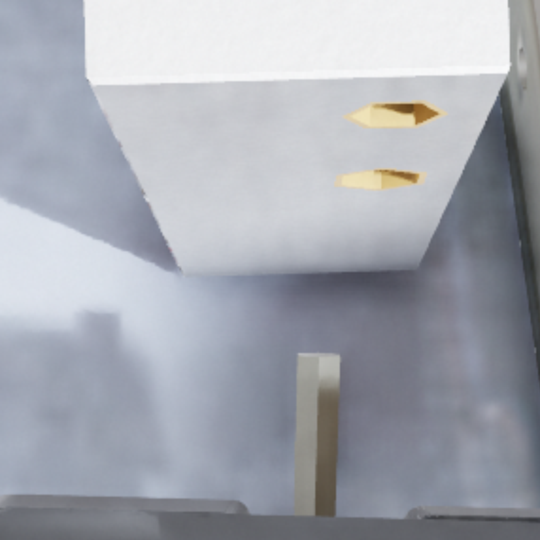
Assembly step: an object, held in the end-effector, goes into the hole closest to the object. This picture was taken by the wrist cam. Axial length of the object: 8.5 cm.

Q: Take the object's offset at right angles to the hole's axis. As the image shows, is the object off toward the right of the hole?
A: No
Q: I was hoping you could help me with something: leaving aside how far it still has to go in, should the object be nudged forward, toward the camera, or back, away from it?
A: forward
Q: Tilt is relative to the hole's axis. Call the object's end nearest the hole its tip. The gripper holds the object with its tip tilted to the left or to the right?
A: The tip is tilted to the right.
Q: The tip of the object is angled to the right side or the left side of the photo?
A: It is angled to the right side.
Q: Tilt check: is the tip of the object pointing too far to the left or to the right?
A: right
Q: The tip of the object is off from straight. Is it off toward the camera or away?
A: toward
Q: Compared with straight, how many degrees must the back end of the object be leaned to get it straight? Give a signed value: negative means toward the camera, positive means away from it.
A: -12°
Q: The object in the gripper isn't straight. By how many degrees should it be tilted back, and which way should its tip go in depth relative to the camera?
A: 12°, tip away from the camera
